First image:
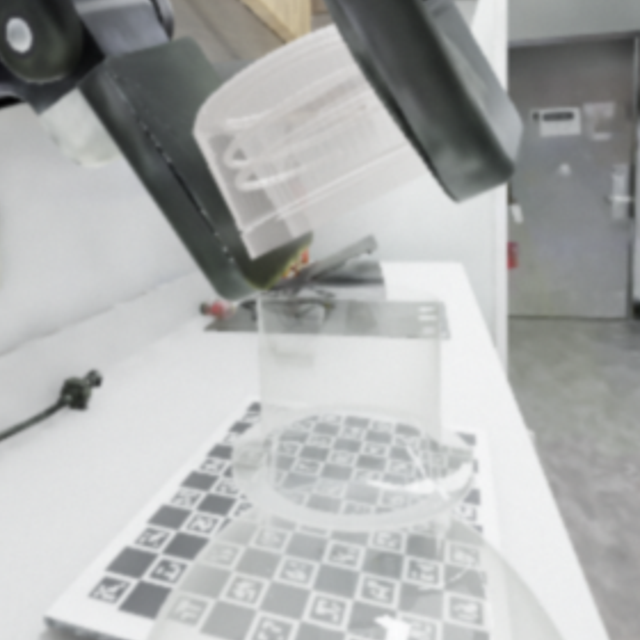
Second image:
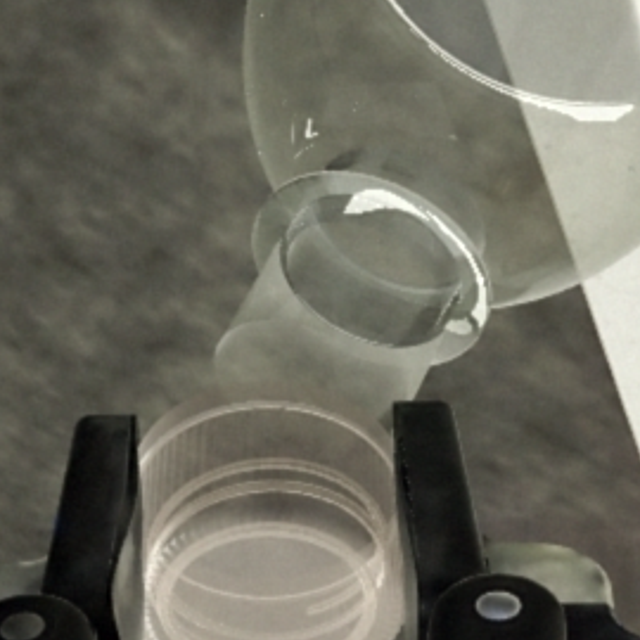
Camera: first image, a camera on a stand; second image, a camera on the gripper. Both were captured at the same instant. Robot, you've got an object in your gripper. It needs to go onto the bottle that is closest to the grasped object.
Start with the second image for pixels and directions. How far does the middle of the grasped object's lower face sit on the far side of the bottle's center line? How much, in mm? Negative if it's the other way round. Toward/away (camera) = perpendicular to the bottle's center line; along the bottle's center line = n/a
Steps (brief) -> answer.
The second image: leading end at (267, 483), bottle at (363, 284)
The first image: leading end at (357, 207), bottle at (349, 438)
Let g be the gap along the axis, d the offset away from the second image's camera, and s the offset to the right in the second image
s ≈ 1.1 mm
In the second image it looks 25.2 mm out along the axis: 0.76 g + 0.65 d = 25.2
In the first image it looks 1.6 mm across the axis (right is positive): 0.74 d - 0.68 s = 1.6
Solving: g = 30.4 mm, d = 3.2 mm
So: +3.2
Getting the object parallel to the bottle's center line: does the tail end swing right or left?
Left
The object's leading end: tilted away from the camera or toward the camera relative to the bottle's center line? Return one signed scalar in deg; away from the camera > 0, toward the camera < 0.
+17
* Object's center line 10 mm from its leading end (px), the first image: (323, 140)
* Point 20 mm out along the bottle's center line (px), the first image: (346, 289)
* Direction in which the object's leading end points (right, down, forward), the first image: [0.44, 0.90, -0.03]
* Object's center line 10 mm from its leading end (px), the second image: (267, 546)
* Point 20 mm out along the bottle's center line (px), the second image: (301, 400)
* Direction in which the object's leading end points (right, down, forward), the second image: [-0.04, -0.63, 0.77]
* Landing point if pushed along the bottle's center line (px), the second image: (363, 303)
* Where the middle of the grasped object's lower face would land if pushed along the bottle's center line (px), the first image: (360, 429)
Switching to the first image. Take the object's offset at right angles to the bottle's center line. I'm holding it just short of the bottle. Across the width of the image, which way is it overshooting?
To the right.
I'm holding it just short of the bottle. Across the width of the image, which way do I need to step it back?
To the left.
